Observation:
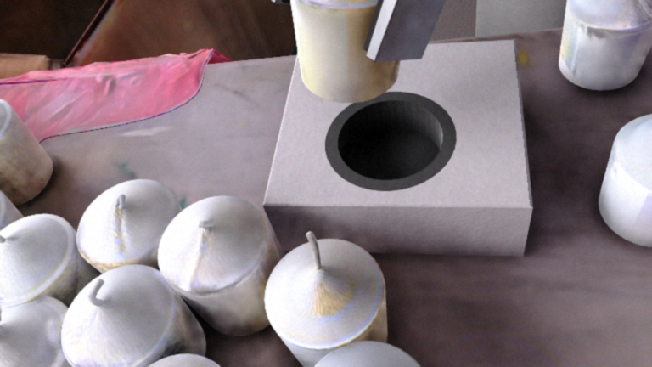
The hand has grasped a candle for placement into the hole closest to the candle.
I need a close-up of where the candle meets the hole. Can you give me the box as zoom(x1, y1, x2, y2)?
zoom(210, 0, 540, 330)
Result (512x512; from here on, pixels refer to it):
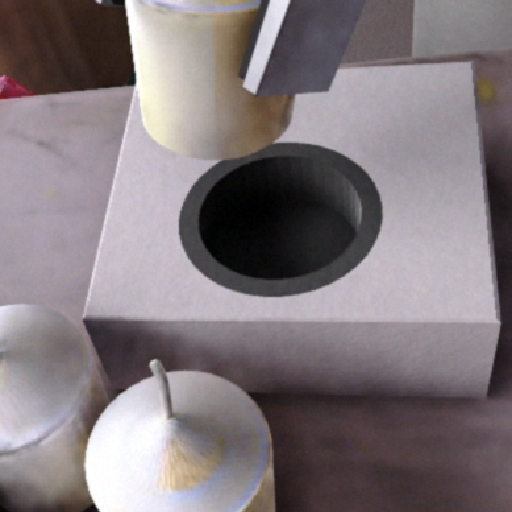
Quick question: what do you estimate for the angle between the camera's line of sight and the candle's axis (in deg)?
53
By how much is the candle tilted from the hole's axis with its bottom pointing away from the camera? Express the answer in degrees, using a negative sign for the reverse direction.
-5
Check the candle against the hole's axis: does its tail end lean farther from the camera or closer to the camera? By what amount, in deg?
5 degrees farther
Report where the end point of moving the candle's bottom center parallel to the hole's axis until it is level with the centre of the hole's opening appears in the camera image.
(231, 196)
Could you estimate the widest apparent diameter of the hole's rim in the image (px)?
163
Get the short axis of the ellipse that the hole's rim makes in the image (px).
122
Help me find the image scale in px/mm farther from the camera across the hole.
3.1
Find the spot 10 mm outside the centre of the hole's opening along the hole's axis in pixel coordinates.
(275, 186)
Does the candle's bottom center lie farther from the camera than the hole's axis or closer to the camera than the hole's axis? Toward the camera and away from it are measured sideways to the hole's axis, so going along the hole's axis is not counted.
Farther
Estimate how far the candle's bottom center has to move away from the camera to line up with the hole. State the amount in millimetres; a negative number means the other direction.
-8.6
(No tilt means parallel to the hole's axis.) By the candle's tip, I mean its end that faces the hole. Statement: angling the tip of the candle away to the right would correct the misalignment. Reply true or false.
true
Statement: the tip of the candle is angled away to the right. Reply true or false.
false
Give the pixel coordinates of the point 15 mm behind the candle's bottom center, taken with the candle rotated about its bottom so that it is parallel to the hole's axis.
(207, 66)
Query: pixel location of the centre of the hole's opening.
(278, 214)
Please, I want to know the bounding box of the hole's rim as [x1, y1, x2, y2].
[198, 155, 361, 279]
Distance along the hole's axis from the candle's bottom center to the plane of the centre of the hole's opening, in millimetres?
26.6 mm
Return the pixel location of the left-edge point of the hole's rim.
(198, 227)
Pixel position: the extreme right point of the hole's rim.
(360, 201)
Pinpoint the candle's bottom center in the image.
(217, 117)
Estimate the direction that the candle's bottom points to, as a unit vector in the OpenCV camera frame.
[0.05, 0.68, 0.73]
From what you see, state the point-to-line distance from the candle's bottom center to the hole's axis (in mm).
13.8
